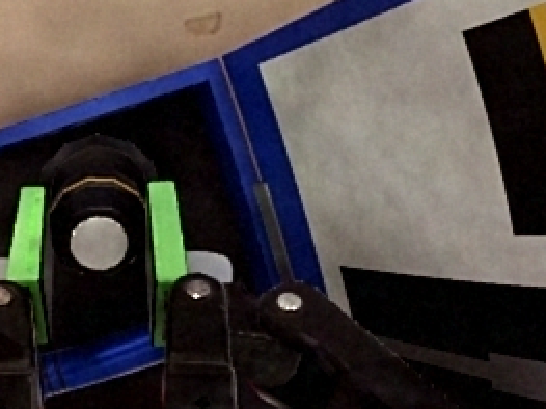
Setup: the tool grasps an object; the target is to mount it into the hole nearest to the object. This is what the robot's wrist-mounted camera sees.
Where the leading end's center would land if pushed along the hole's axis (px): (99, 210)
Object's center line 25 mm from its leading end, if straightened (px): (97, 225)
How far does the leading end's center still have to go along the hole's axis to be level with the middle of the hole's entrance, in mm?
Unclear when looking along the axis: roughly 0 to 14 mm. A side view would help.
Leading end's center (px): (99, 212)
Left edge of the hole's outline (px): (48, 196)
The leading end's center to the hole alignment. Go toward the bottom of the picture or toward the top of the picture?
Up
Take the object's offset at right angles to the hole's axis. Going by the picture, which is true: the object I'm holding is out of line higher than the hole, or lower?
lower
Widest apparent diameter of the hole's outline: 102 px
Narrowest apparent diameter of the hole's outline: 100 px
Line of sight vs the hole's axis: 7°
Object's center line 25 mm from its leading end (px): (99, 244)
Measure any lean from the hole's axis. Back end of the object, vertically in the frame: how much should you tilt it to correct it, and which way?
12°, up
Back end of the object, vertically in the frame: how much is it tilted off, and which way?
12°, down
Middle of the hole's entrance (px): (99, 197)
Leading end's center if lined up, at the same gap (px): (99, 198)
